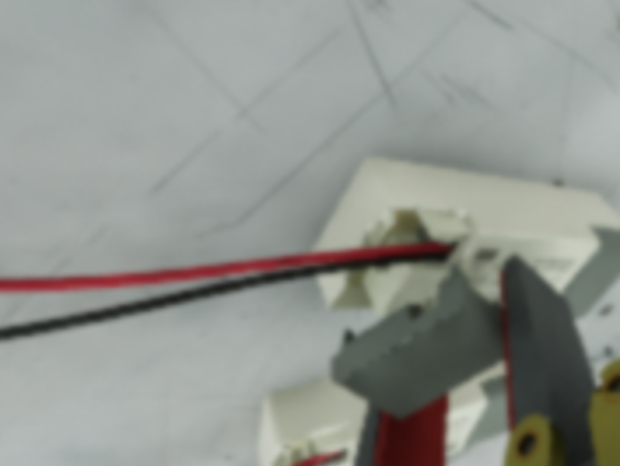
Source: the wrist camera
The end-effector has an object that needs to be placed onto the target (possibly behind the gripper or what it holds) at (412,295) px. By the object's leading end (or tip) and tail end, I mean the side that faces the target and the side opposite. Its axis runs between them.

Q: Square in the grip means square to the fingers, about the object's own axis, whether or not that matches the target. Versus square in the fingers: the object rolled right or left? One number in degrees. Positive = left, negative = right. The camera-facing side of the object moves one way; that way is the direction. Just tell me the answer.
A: -8
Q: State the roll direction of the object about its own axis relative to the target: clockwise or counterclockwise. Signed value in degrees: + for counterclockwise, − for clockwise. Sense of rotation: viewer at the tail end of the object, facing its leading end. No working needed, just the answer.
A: -25
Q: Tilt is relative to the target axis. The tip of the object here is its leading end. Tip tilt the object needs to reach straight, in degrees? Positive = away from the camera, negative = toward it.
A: -11°
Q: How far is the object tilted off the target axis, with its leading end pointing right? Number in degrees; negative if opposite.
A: 13
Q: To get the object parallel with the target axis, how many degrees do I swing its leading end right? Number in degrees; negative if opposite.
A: -13
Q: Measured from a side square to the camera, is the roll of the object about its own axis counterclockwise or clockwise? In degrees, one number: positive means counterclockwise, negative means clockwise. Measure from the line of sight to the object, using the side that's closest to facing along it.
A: 31
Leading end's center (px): [423, 314]
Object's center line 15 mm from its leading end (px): [430, 363]
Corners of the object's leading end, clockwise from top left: [343, 328], [453, 259], [499, 300], [395, 362]
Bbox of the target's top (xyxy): [377, 270, 447, 319]
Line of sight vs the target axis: 59°
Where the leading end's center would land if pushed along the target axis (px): [411, 290]
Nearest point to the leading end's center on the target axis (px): [424, 319]
